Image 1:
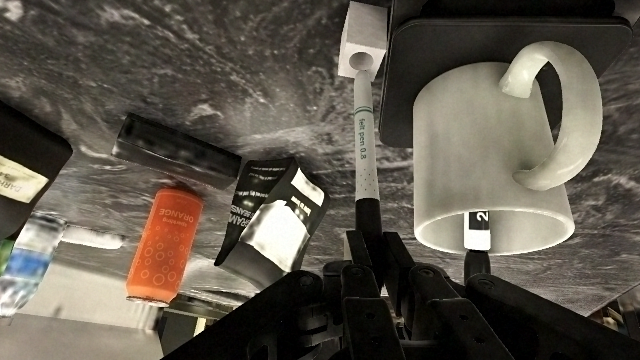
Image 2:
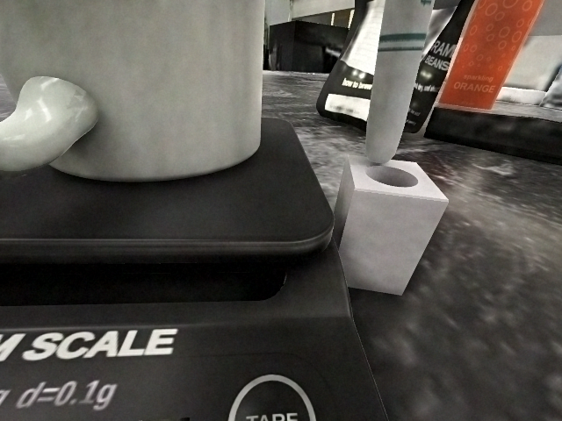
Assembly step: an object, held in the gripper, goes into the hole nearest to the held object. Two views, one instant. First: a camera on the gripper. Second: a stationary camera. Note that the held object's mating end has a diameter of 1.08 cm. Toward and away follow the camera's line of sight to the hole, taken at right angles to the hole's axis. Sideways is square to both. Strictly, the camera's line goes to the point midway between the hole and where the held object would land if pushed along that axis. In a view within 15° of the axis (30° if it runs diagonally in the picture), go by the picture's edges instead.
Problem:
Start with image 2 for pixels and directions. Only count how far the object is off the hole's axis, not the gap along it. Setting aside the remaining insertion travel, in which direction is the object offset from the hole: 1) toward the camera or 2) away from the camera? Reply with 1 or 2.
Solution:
2

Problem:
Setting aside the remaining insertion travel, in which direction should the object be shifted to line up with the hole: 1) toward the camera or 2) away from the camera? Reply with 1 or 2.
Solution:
1

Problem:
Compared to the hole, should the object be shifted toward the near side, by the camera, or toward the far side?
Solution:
Toward the near side, 6.9 mm.

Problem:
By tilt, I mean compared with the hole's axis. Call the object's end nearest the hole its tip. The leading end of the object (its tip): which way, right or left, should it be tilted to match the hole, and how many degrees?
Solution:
Left, 5°

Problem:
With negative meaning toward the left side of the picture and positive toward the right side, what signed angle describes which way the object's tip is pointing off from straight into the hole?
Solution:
+5°

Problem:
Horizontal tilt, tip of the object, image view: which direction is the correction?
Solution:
Left

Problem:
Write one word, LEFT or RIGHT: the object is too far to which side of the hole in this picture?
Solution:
LEFT
